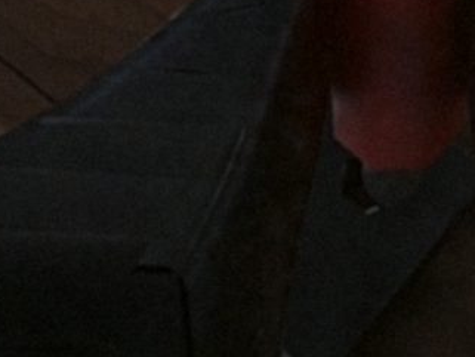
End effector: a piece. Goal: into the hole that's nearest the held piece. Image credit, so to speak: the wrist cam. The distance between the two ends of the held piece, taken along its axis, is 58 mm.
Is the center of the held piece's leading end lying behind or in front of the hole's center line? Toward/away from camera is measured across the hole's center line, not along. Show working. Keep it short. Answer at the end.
Lower end at (390,193), hole at (373,180)
Gap along the axis ≈ 3.7 mm
Pushed straight in, it lands at (389,209)
Its miss has a component of 28.3 px toward the viewer
Scale that way ≈ 6.03 px/mm
Offset = 28.3 / 6.03 = 4.7 mm
Answer: In front
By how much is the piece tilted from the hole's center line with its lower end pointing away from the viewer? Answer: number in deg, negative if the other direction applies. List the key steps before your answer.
If it were straight, the piece would be seen about 35° from end-on
It's seen about 26° from end-on
Its upper end leans 35 - 26 = 9° toward the viewer, so its lower end points away from the viewer
Answer: 9
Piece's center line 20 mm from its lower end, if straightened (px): (394,100)
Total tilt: 8°
